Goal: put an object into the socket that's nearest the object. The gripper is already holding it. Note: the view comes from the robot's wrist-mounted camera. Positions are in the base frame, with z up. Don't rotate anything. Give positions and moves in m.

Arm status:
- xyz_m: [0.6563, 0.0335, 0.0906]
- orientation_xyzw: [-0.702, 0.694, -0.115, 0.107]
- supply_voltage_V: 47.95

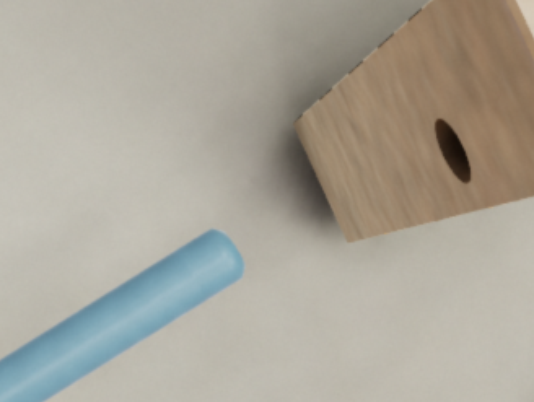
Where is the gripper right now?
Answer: [0.6563, 0.0335, 0.0906]
